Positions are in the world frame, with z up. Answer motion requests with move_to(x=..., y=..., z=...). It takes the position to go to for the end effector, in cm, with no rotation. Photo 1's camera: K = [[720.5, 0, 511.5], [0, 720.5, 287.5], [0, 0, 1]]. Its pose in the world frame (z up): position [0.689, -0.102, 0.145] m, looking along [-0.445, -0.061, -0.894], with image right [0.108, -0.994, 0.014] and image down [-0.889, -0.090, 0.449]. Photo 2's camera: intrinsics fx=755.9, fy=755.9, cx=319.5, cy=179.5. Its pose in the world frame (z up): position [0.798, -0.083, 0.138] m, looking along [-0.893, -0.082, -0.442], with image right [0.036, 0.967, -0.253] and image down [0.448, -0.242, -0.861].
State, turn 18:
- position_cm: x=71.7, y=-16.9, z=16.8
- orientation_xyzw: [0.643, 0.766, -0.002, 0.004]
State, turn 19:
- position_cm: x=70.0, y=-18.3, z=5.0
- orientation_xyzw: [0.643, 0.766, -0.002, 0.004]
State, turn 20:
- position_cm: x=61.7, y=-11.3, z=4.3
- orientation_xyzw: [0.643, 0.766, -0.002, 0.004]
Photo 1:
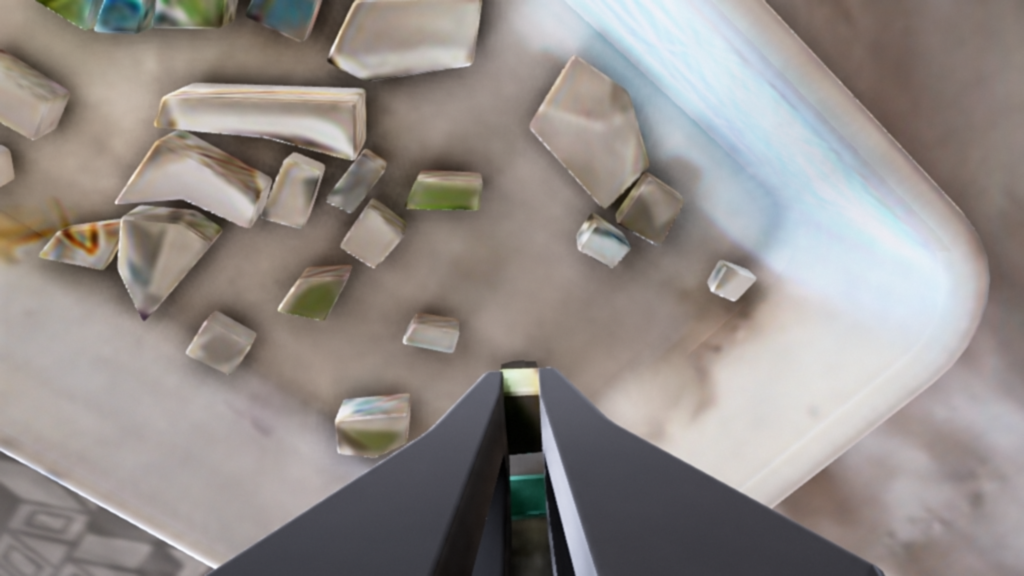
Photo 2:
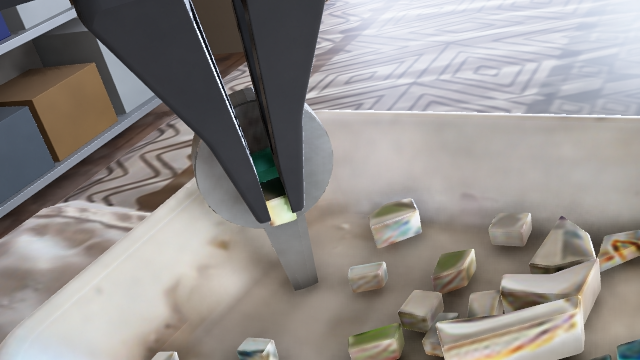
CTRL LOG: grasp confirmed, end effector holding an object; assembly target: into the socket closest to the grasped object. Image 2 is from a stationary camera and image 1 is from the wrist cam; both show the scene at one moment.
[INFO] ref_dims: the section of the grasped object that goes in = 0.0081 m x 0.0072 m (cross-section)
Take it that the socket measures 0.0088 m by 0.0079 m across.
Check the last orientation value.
[0.643, 0.766, -0.002, 0.004]
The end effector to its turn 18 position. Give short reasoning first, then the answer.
Now at x=61.7, y=-11.3, z=4.3
Move by x=10.0, y=-5.6, z=12.5
x: 61.7 + 10.0 = 71.7
y: -11.3 - 5.6 = -16.9
z: 4.3 + 12.5 = 16.8
Answer: move_to(x=71.7, y=-16.9, z=16.8)
